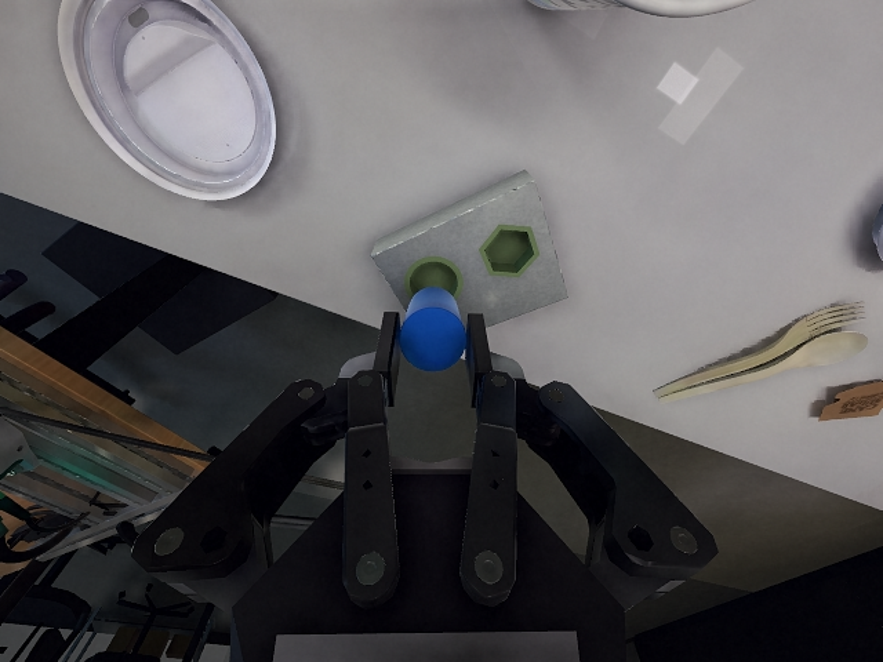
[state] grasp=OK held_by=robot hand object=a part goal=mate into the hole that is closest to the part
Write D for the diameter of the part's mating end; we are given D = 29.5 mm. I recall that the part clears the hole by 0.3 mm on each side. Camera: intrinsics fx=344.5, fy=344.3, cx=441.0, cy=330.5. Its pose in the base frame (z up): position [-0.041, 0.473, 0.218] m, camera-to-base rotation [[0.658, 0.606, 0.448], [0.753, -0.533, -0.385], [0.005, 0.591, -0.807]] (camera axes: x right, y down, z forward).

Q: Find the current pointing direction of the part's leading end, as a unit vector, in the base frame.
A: [0.25, -0.24, -0.94]
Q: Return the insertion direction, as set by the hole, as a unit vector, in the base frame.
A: [0.00, 0.00, -1.00]
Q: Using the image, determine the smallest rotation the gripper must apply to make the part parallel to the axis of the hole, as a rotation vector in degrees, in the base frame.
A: [14, 15, 0]
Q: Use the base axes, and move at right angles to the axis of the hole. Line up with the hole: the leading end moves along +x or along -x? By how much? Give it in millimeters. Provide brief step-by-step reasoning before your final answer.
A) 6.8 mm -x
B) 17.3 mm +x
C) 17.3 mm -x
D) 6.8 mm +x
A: Move right ≈ -0.1 mm, along [0.69, 0.73, 0.00]
Move farther from the camera ≈ -9.2 mm, along [0.73, -0.69, 0.00]
x: -0.1 × 0.69 + -9.2 × 0.73 = -6.8 mm
Answer: A
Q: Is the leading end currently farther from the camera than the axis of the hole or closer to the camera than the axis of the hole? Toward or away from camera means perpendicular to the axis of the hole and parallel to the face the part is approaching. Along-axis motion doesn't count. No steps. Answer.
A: farther
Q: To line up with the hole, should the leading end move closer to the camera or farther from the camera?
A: closer
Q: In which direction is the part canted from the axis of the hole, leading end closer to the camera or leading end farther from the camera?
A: farther
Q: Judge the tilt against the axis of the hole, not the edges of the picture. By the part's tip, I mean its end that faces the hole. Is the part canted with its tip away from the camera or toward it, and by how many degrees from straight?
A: Tip away from the camera, 20°
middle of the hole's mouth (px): [433, 283]
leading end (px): [433, 311]
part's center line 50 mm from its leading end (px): [432, 334]
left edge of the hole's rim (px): [409, 283]
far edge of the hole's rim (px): [433, 304]
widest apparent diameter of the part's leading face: 49 px
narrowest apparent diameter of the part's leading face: 47 px
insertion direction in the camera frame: [-0.01, -0.59, 0.81]
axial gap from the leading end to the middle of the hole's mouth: 17.0 mm
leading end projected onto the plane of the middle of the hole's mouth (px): [433, 296]
